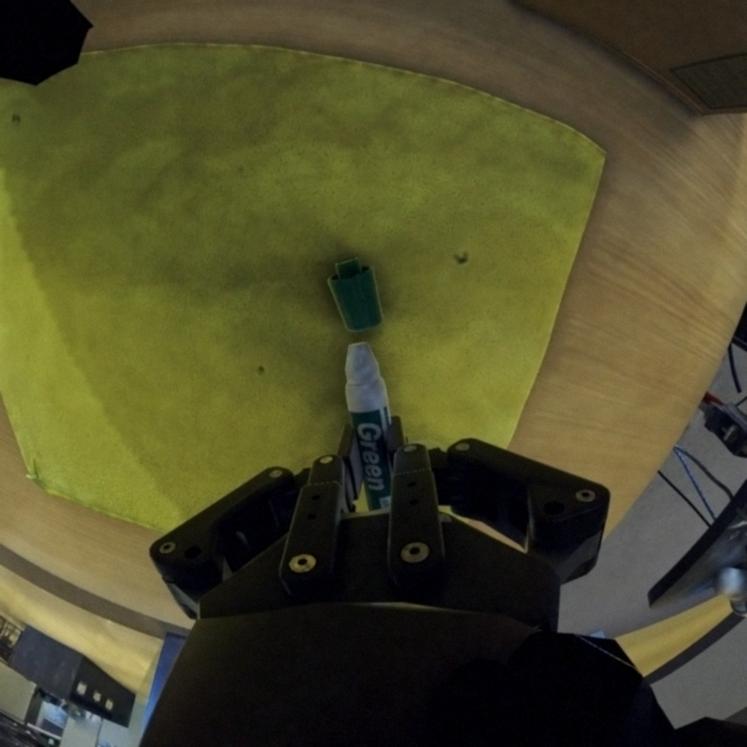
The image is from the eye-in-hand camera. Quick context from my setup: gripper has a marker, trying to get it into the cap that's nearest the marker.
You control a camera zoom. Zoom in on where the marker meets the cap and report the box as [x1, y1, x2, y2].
[250, 300, 420, 470]
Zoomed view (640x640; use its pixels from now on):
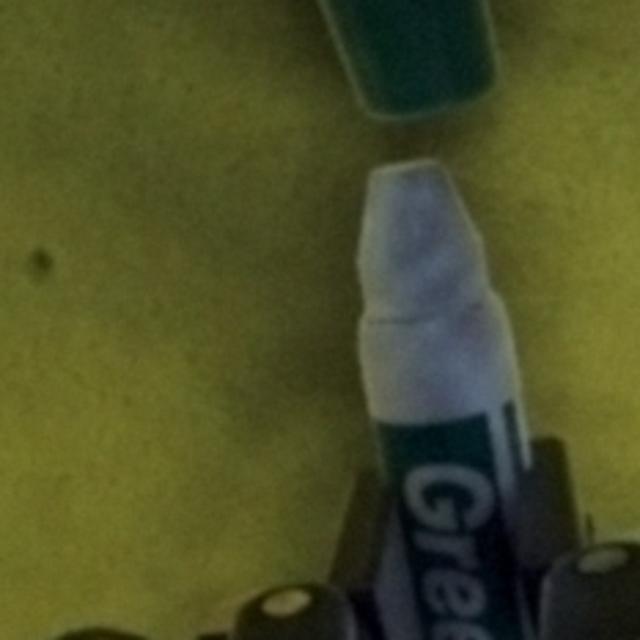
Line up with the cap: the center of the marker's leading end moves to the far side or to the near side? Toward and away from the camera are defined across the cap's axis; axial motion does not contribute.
Far side
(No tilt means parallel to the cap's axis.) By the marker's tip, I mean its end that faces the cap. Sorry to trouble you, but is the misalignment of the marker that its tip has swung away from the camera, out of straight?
Yes
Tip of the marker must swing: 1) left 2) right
1
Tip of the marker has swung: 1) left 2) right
2
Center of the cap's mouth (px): (431,90)
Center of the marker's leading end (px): (405,165)
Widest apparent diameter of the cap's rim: 130 px
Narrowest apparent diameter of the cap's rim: 42 px
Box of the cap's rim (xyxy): [369, 64, 495, 118]
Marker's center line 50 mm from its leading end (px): (475,571)
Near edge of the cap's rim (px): (439,111)
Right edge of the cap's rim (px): (494,71)
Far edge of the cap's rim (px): (424,71)
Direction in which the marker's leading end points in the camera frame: [-0.16, -0.97, -0.19]
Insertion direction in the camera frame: [-0.26, -0.86, -0.45]
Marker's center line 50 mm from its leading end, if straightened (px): (510,507)
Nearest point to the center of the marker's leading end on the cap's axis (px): (448,147)
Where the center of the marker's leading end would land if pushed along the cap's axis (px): (387,108)
